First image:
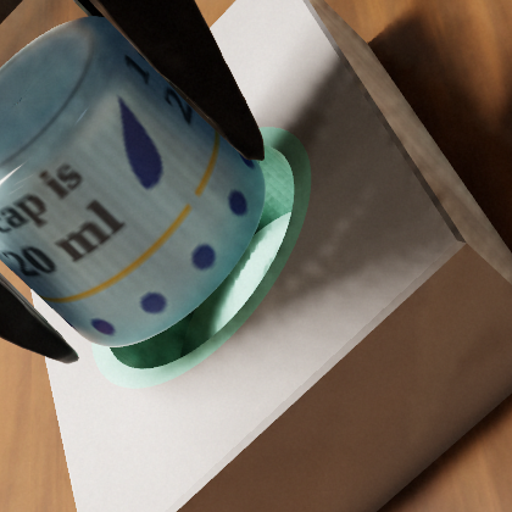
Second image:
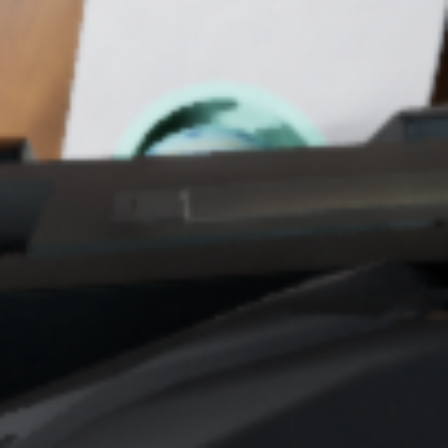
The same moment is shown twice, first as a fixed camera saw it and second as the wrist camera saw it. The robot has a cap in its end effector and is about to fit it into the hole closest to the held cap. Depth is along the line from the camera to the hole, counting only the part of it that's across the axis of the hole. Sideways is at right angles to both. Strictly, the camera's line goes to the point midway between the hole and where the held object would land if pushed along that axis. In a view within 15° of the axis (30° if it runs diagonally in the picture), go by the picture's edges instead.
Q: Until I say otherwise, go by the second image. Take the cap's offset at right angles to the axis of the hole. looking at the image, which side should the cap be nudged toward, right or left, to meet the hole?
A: right
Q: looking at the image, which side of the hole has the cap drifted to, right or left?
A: left
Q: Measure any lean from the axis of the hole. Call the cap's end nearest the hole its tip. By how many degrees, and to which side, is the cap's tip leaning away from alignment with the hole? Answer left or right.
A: 6 degrees, left
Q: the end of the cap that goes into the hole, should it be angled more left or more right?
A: right
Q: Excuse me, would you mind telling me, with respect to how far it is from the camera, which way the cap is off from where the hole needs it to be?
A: Too far from the camera
